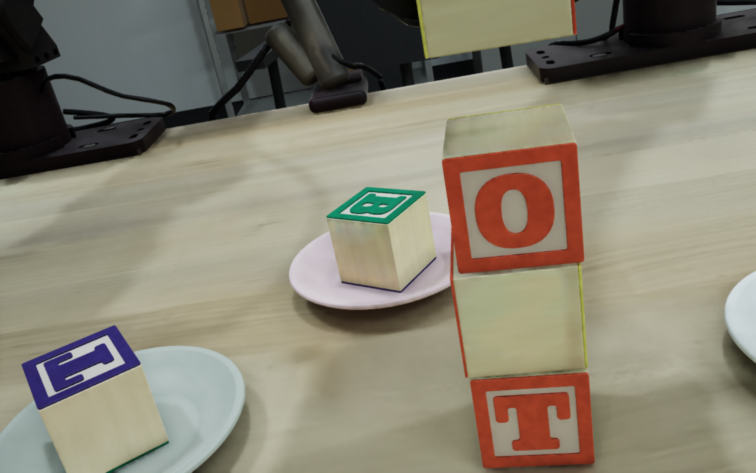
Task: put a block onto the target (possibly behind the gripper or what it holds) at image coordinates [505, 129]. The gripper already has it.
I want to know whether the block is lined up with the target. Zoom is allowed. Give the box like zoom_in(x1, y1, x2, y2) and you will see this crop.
zoom_in(380, 0, 620, 240)
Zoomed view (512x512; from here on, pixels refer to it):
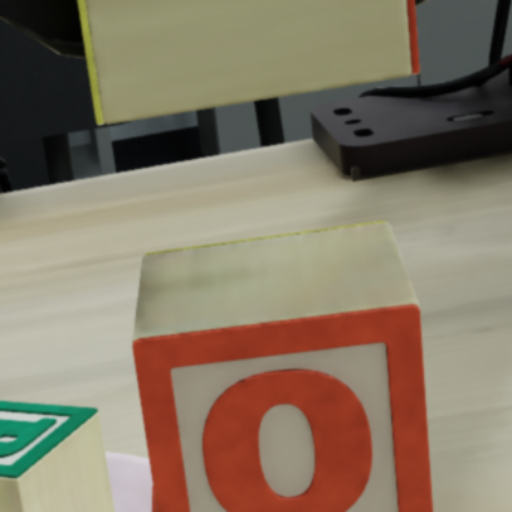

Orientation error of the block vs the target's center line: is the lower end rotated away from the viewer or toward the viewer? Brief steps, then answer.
If it were straight, the block would be seen about 79° from end-on
It's seen about 81° from end-on
Its upper end leans 81 - 79 = 2° away from the viewer, so its lower end points toward the viewer
=> Toward

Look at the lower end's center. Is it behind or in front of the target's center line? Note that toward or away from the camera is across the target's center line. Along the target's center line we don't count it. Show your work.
Lower end at [252, 77], target at [268, 276]
Gap along the axis ≈ 22.2 mm
Pushed straight on, it lands at [274, 284]
Its miss has a component of 9.1 px toward the viewer
Scale that way ≈ 2.94 px/mm
Offset = 9.1 / 2.94 = 3.1 mm
=> In front

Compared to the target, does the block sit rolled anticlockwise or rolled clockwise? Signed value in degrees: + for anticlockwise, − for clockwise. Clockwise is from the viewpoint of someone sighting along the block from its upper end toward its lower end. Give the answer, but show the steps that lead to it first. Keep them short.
Across its lower end, its midline runs from [107, 101] to [404, 52]
Matched to the target, that would run from [107, 101] to [404, 52]
So it's rolled about 0°
=> 0

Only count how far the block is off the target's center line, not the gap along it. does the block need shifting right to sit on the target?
no

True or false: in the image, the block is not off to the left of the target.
True
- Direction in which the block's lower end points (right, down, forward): [0.18, 0.91, 0.38]
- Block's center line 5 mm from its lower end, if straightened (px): [247, 27]
